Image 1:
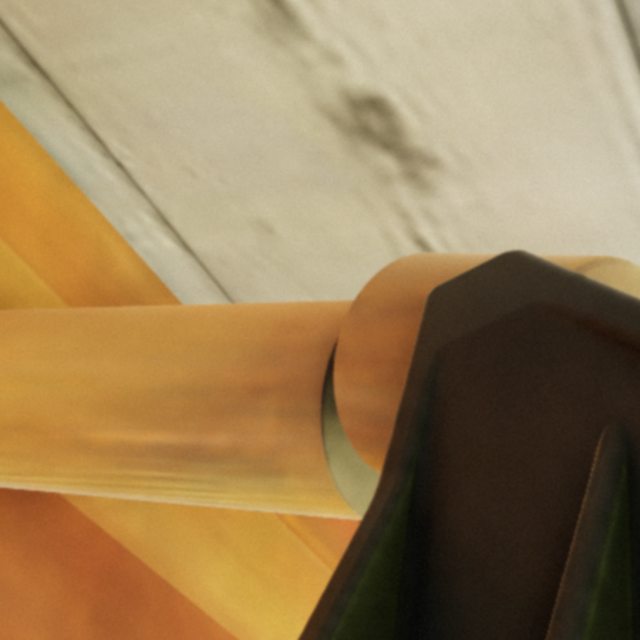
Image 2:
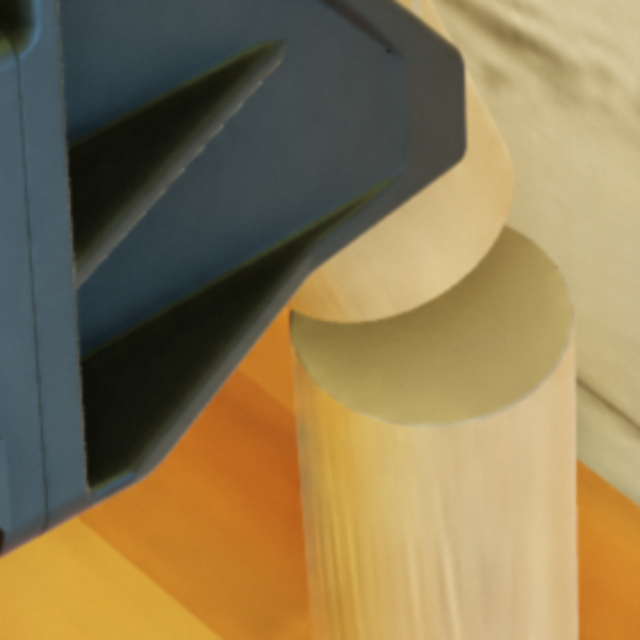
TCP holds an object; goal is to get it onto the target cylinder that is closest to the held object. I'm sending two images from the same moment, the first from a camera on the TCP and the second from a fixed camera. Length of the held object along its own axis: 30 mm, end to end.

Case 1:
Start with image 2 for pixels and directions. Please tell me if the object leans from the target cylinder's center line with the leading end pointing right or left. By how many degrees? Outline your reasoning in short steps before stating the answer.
Leading end at [381, 209]
10 mm back along its center line: [348, 150]
If it were straight, that would be at [378, 144]
The difference has a component of 29.6 px left
At about 9.87 px/mm, that's 29.6 / 9.87 = 3.0 mm
Its tail end leans asin(3.0 / 10) = 17° that way, so its leading end points right
=> 17° right
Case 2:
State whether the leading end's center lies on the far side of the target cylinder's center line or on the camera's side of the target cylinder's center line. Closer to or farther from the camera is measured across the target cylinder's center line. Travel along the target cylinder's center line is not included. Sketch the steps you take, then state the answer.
Image 2: leading end at [381, 209], target cylinder at [431, 315]
Image 1: leading end at [426, 368], target cylinder at [389, 409]
Let g be the gap along the axis, d the offset away from image 2's camera, and s the offset to the right in image 2
s ≈ -4.6 mm
In image 2 it looks 11.1 mm out along the axis: 0.65 g + 0.76 d + 0.01 s = 11.1
In image 1 it looks 4.4 mm out along the axis: 0.83 g - 0.14 d + 0.53 s = 4.4
Solving: g = 9.4 mm, d = 6.7 mm
=> far side
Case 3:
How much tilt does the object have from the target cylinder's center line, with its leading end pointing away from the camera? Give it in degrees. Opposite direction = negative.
1
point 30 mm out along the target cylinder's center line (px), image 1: [598, 416]
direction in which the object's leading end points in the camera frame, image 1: [-0.69, -0.07, 0.72]
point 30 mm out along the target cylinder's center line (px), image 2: [423, 120]
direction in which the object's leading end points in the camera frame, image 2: [0.29, 0.59, 0.75]
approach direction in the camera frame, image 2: [-0.01, 0.66, 0.75]
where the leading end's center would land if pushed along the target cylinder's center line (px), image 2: [384, 268]
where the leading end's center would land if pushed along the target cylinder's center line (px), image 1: [364, 367]
